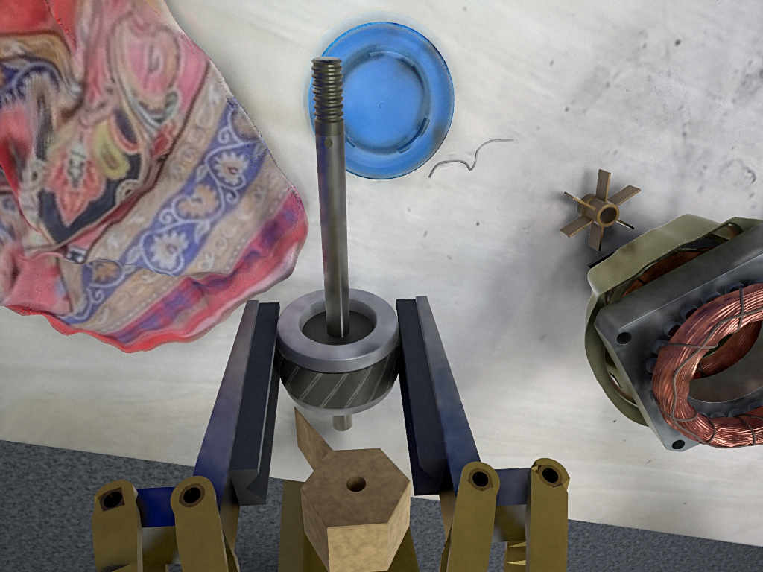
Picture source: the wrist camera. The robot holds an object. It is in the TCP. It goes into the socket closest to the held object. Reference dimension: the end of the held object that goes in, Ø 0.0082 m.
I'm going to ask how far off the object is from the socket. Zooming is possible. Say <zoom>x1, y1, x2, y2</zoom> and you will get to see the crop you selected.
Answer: <zoom>250, 340, 430, 520</zoom>
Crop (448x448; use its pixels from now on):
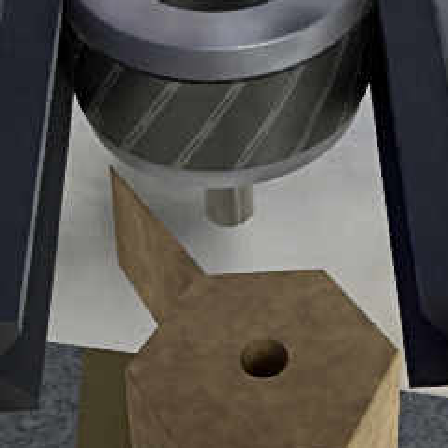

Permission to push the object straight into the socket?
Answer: Not yet. Tilt the object's back end 7° away from the camera, pivoting on its leading end. Move the object 5 mm right. Then guide it straight in.
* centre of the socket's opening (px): (263, 358)
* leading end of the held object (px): (229, 210)
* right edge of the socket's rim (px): (288, 356)
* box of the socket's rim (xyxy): [239, 338, 288, 378]
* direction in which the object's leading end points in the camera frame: [-0.01, 0.84, 0.54]
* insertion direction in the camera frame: [0.00, 0.90, 0.43]
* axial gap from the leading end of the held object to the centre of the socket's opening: 35 mm
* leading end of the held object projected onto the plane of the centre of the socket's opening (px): (235, 361)
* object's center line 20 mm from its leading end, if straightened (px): (226, 112)
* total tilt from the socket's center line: 7°
